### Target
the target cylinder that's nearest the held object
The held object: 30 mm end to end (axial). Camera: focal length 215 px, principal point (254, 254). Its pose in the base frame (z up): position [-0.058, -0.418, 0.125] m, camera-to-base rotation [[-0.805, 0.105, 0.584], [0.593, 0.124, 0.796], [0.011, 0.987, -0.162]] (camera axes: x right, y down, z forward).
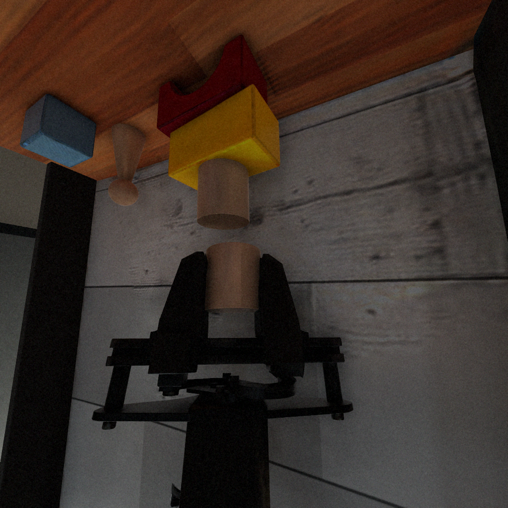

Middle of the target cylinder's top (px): (223, 223)
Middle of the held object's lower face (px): (233, 252)
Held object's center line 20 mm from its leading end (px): (233, 289)
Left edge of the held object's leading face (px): (206, 251)
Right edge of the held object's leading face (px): (260, 252)
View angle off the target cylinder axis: 72.6 deg
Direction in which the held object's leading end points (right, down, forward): [-0.02, -0.94, 0.33]
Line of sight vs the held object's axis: 70.2 deg
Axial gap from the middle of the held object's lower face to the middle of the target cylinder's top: 17 mm
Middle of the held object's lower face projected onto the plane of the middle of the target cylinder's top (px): (233, 221)
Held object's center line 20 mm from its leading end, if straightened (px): (233, 290)
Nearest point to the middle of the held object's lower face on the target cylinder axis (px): (223, 252)
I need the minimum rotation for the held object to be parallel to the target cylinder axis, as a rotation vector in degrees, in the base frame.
[-8, 6, 0]
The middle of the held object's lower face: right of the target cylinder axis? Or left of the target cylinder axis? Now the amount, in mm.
6 mm right
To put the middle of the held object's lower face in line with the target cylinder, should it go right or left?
Left
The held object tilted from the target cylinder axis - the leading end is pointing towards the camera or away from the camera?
Away
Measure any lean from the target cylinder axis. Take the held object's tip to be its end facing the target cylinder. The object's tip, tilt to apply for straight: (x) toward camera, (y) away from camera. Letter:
x
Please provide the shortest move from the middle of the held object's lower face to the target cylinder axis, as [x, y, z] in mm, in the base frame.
[5.7, -2.2, 0.0]
